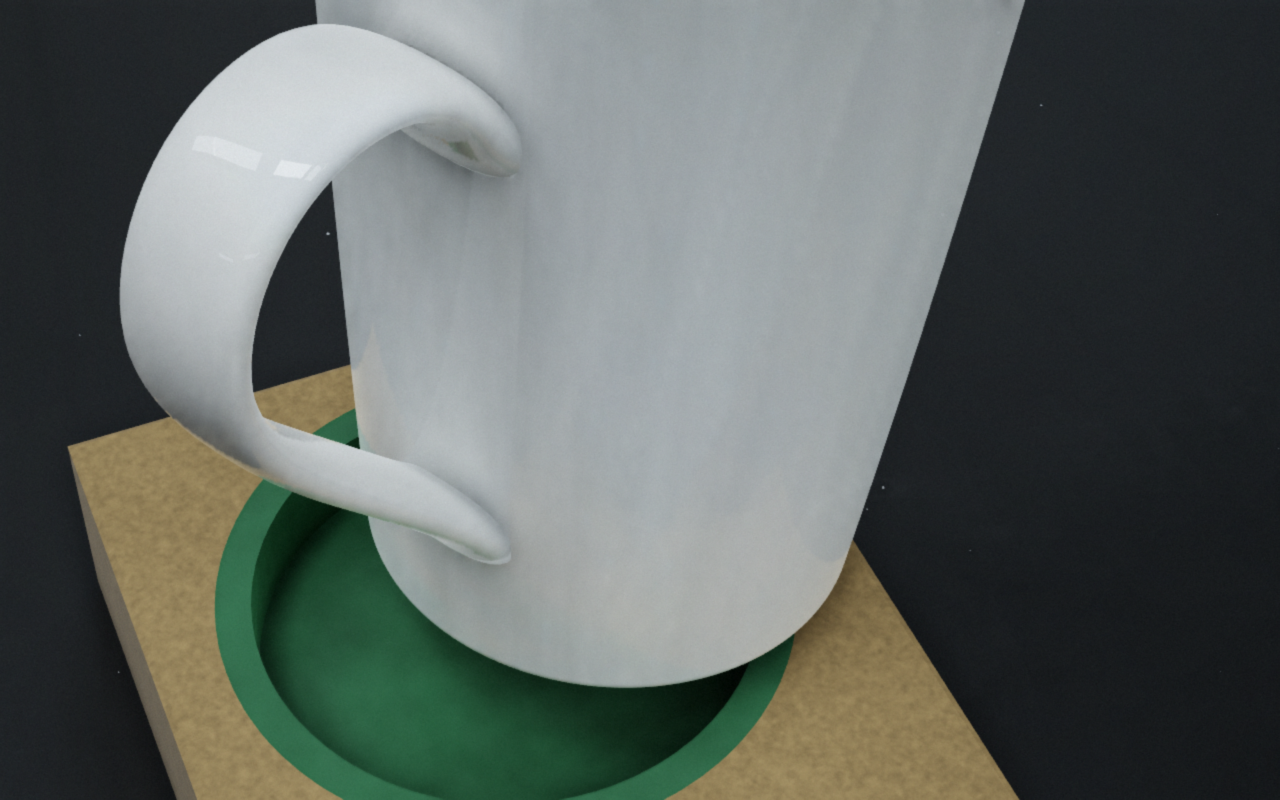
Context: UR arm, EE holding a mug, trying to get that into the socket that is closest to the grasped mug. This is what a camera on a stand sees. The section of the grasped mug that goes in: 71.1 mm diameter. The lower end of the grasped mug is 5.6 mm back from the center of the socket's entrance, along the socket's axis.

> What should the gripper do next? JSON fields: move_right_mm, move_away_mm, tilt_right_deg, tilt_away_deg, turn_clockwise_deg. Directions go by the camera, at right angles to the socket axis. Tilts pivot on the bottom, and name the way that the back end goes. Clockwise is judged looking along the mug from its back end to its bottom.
{"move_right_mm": -14.2, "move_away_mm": -10.9, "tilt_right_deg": -3, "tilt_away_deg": -5, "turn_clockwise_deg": 0}

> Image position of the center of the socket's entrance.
[508, 586]

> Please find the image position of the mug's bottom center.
[609, 503]

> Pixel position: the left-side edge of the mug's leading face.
[367, 490]

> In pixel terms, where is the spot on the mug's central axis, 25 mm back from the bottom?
[623, 376]

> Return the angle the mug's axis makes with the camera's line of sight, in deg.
44

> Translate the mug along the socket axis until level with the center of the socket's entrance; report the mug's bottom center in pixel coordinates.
[608, 528]

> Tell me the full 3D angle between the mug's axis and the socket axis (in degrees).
5
